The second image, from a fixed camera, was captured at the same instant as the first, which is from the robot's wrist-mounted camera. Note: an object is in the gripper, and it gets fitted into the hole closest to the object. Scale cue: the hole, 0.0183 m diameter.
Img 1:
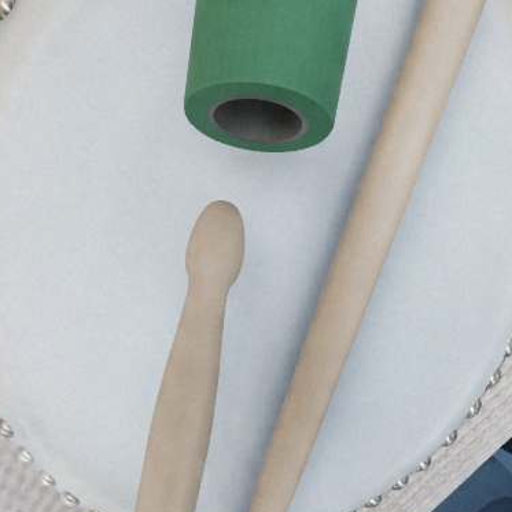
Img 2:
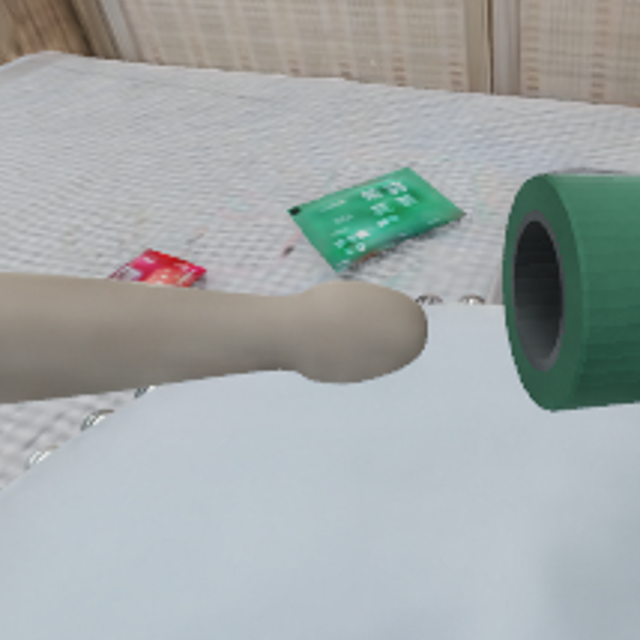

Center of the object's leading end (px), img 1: (224, 202)
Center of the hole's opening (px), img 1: (257, 121)
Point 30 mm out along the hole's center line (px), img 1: (232, 280)
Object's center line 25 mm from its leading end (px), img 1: (202, 318)
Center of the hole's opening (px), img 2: (535, 290)
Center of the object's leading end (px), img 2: (427, 329)
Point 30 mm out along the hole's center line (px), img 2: (295, 300)
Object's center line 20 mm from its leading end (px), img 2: (272, 332)
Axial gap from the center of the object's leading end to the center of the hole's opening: 13.1 mm
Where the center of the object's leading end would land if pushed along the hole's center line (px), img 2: (518, 324)
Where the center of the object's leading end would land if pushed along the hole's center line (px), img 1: (234, 135)

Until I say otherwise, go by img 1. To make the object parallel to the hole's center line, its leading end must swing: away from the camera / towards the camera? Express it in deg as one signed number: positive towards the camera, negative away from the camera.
1.0

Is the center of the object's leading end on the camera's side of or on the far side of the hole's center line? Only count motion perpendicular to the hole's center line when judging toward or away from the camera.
Far side

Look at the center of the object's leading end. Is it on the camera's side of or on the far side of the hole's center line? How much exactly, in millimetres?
Far side, 8.1 mm

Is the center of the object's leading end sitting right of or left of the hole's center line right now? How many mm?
Left, 4.3 mm

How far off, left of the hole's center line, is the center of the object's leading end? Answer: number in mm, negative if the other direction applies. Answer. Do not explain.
4.3

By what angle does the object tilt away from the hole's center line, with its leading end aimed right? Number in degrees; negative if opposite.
3.0

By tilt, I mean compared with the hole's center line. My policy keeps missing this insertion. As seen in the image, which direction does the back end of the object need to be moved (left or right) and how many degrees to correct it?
Right, 3.0 degrees

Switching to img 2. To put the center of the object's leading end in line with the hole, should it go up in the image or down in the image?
Up
